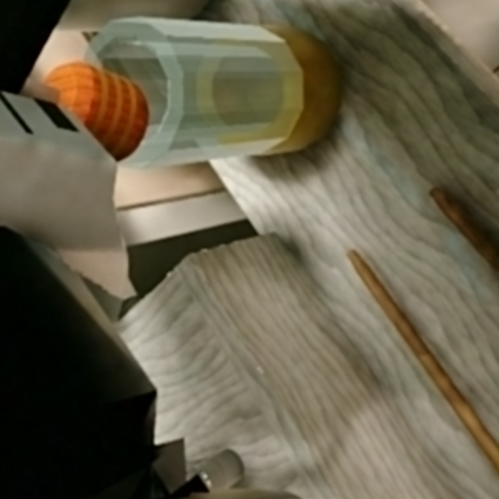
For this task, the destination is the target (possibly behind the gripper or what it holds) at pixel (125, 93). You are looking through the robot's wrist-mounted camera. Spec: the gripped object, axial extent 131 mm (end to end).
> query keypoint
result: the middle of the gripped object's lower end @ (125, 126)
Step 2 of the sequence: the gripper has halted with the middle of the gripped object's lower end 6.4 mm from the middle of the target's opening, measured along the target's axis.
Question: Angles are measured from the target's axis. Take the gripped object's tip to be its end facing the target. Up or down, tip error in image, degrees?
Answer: Down 19°

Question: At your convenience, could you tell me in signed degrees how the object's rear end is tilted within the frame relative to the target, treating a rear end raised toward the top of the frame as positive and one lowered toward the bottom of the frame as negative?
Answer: +19°

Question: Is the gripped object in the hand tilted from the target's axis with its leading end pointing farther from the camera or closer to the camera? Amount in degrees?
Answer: closer, 7°

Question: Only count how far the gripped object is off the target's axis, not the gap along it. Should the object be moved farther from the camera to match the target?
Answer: Yes

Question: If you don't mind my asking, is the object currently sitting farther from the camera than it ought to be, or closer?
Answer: closer

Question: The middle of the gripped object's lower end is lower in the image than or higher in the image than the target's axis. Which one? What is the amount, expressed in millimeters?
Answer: lower, 9.8 mm
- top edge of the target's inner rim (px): (123, 36)
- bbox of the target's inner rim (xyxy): [89, 37, 167, 148]
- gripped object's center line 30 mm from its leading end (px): (41, 95)
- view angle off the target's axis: 45°
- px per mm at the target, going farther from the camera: 2.3
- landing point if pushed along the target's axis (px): (140, 125)
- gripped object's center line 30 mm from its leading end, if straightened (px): (45, 131)
